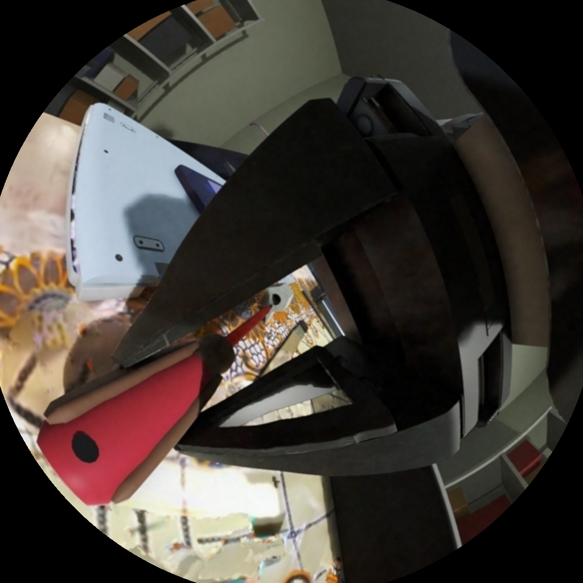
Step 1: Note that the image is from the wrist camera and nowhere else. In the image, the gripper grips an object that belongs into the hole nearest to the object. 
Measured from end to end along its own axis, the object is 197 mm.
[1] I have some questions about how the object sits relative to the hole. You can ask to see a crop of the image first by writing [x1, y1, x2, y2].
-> [230, 250, 330, 350]
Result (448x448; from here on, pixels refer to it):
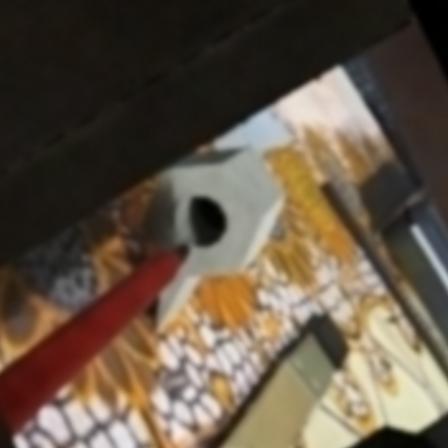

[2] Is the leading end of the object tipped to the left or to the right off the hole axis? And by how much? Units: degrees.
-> 1° left

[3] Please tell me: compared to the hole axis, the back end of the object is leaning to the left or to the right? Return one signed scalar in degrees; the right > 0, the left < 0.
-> 1

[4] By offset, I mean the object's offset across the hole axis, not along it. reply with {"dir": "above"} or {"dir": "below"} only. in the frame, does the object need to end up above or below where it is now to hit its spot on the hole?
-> {"dir": "above"}

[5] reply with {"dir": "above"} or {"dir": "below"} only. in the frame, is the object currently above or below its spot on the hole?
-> {"dir": "below"}

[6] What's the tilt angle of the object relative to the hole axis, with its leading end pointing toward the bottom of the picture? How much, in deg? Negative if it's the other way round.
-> 3

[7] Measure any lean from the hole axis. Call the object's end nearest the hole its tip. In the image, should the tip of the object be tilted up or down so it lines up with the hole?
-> up
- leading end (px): (187, 248)
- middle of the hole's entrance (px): (201, 221)
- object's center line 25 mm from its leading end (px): (153, 273)
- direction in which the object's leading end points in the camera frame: [0.17, -0.13, 0.98]
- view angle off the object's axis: 19°
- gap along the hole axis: 2 mm
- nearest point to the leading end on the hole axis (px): (199, 223)
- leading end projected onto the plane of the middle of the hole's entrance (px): (189, 246)
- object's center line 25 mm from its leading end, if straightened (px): (152, 279)
